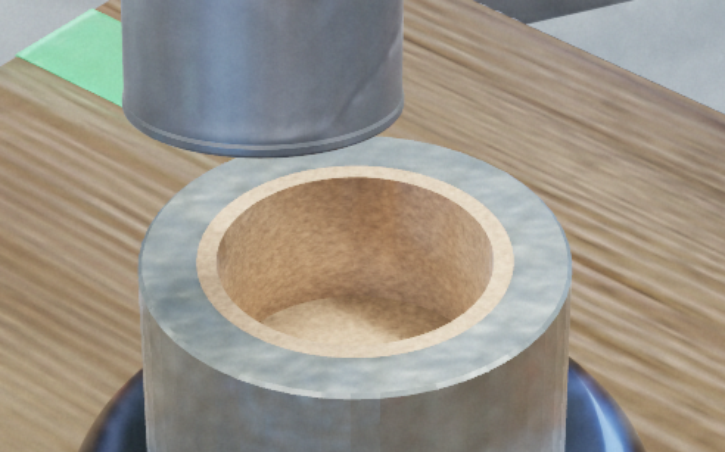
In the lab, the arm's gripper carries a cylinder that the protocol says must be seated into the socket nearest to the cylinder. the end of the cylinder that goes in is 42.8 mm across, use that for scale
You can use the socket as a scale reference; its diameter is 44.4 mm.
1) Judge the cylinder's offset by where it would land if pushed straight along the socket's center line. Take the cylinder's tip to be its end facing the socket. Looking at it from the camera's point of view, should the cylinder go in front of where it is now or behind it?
behind
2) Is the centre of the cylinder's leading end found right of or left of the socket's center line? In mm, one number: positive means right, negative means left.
-13.9
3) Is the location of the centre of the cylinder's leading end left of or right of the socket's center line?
left
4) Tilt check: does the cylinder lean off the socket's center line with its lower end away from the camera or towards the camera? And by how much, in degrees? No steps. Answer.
towards, 12°
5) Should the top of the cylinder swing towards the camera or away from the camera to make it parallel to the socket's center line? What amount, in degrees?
towards, 12°
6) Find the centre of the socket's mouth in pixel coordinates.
[355, 258]
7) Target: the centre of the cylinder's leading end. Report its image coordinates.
[263, 105]
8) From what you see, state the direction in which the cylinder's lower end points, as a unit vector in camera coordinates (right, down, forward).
[-0.01, 0.90, 0.43]
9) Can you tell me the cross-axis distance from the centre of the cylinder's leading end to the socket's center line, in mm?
16.2 mm
